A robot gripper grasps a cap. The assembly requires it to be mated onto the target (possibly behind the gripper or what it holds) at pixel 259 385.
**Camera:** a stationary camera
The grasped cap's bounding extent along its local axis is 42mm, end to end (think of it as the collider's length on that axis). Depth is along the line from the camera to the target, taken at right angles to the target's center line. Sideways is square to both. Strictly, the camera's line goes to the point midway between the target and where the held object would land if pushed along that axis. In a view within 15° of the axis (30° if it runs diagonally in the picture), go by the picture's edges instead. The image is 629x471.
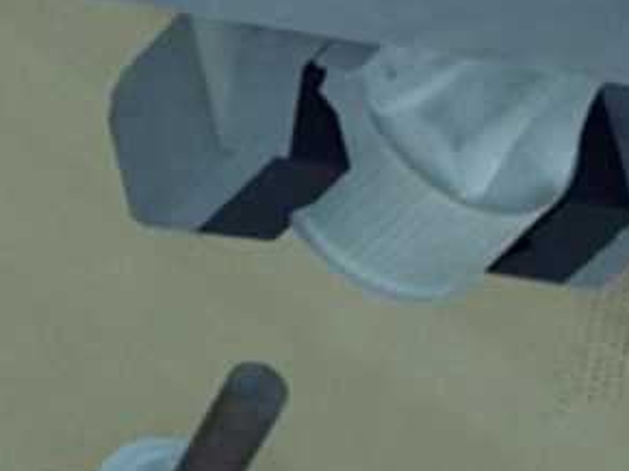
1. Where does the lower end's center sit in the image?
(372, 182)

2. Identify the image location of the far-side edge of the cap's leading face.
(419, 98)

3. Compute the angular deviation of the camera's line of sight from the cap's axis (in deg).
48

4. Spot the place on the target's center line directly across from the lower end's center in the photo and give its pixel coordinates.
(384, 168)

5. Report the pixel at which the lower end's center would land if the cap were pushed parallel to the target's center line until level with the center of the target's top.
(247, 399)

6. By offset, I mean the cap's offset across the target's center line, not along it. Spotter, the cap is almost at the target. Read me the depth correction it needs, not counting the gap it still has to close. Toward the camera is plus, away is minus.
-2.6 mm

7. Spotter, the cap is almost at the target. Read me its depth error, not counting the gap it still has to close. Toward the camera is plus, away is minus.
+2.6 mm

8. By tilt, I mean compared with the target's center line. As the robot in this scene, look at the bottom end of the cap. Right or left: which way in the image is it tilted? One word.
left
